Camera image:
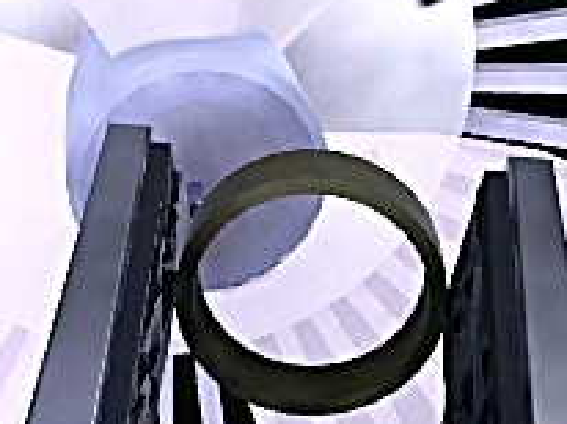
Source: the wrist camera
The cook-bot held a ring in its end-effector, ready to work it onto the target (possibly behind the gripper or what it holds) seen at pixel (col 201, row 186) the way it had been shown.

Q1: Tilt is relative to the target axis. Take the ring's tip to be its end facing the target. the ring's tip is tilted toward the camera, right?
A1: no
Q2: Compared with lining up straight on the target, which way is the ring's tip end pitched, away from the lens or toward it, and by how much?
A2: Away from the lens, 4°
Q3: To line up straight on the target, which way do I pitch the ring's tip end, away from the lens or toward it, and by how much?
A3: Toward the lens, 4°
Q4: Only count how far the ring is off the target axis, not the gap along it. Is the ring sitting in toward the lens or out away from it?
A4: out
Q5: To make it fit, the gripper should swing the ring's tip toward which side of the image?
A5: Left
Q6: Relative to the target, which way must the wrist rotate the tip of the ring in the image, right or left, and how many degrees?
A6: Left, 11 degrees
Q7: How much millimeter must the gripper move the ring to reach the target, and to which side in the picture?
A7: 8.7 mm to the left
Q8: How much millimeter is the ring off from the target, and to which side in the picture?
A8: 8.7 mm to the right
